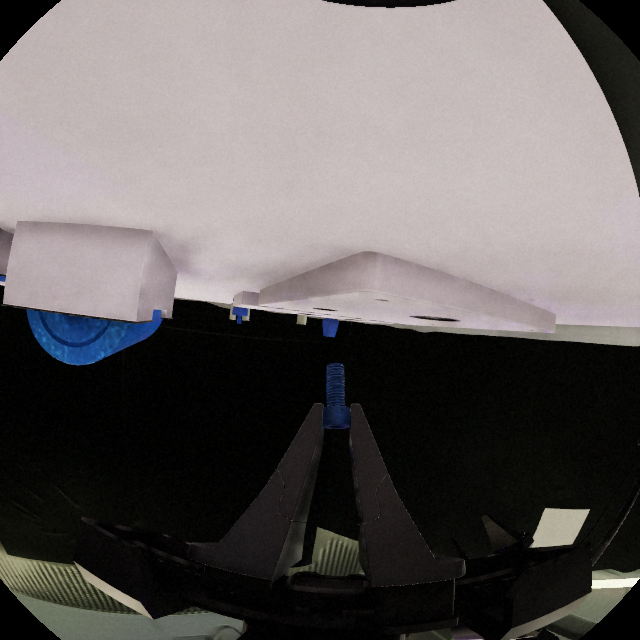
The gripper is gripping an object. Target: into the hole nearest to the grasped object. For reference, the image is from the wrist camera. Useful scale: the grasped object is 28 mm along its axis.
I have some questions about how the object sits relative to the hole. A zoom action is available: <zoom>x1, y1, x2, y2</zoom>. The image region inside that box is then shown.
<zoom>270, 270, 440, 440</zoom>
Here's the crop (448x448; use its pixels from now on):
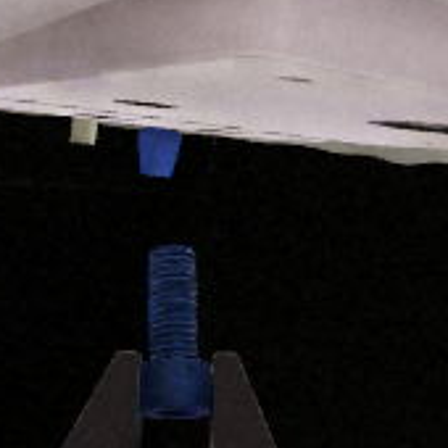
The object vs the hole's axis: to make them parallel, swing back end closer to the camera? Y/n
No
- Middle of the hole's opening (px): [146, 104]
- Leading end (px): [172, 253]
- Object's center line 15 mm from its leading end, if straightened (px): [162, 336]
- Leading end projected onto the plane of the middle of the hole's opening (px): [188, 108]
